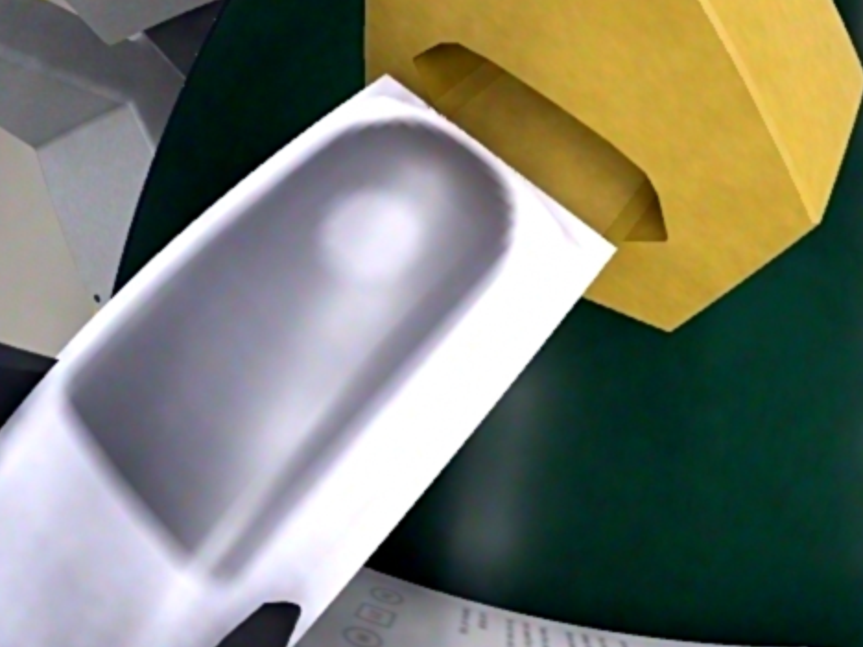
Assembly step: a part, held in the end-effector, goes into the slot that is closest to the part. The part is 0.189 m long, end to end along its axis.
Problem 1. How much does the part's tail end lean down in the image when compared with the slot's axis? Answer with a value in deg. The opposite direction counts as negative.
-2
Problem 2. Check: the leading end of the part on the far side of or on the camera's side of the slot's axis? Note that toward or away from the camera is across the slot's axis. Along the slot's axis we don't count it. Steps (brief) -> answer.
Leading end at (493, 155), slot at (533, 142)
Gap along the axis ≈ 3.9 mm
Pushed straight in, it lands at (506, 143)
Its miss has a component of 19.2 px away from the camera
Scale that way ≈ 3.3 px/mm
Offset = 19.2 / 3.3 = 5.8 mm
So: far side
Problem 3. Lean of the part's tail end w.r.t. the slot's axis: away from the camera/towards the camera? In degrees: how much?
1° towards
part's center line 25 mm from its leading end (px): (393, 247)
